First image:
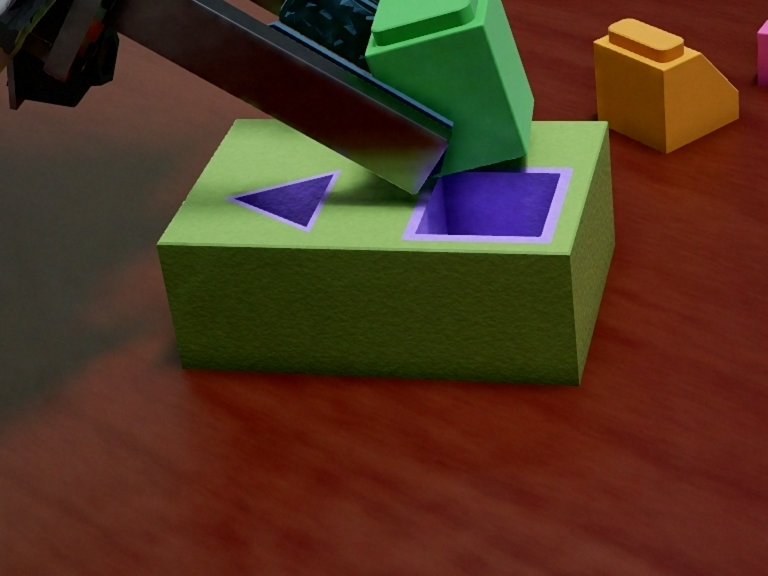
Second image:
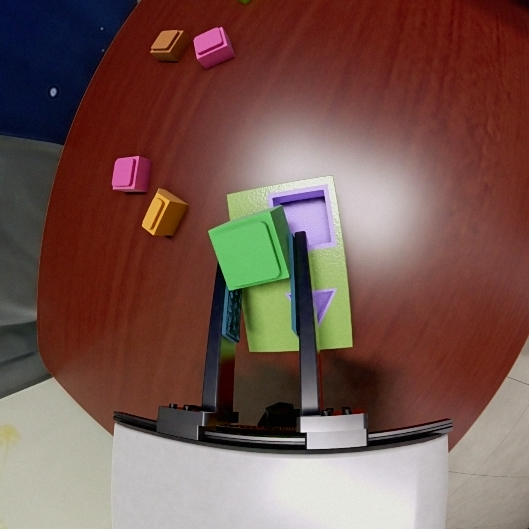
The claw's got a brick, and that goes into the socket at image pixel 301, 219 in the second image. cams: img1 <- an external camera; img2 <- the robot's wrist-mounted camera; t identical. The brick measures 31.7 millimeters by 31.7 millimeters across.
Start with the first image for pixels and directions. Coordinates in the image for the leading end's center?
(474, 140)

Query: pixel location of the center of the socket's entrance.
(489, 203)

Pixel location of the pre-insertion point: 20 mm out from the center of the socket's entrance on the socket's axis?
(482, 134)

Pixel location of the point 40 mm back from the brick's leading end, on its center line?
(427, 8)

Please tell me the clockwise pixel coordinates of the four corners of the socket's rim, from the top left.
(441, 171), (560, 173), (540, 236), (414, 234)

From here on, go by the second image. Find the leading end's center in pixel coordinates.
(264, 237)

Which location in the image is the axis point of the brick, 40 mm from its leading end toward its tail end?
(246, 254)

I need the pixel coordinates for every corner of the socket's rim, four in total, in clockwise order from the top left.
(272, 197), (323, 189), (331, 242), (279, 249)

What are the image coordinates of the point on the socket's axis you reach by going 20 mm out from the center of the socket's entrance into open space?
(296, 216)

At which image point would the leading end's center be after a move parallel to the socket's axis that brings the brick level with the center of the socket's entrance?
(267, 237)

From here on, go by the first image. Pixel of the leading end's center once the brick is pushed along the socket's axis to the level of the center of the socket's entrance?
(476, 160)

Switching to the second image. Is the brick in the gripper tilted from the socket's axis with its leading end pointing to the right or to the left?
Left

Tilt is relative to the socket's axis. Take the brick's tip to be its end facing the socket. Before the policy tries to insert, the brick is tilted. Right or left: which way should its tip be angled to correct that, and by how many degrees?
Right, 3 degrees

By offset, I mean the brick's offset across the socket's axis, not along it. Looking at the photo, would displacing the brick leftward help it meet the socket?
No

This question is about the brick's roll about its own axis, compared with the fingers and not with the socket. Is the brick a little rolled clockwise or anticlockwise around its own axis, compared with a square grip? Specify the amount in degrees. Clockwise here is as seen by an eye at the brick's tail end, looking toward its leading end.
Anticlockwise, 6 deg

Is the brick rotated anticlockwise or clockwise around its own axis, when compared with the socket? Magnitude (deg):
Anticlockwise, 7 deg

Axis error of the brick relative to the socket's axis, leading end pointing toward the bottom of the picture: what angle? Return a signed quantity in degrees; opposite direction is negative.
-12

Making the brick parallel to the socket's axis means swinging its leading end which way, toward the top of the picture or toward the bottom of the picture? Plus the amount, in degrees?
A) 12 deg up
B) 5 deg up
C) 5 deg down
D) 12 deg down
D

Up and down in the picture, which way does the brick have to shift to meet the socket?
Up

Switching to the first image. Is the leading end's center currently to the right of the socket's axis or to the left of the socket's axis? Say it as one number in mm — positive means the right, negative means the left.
-2.2

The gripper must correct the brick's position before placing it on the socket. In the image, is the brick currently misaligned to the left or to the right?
To the left
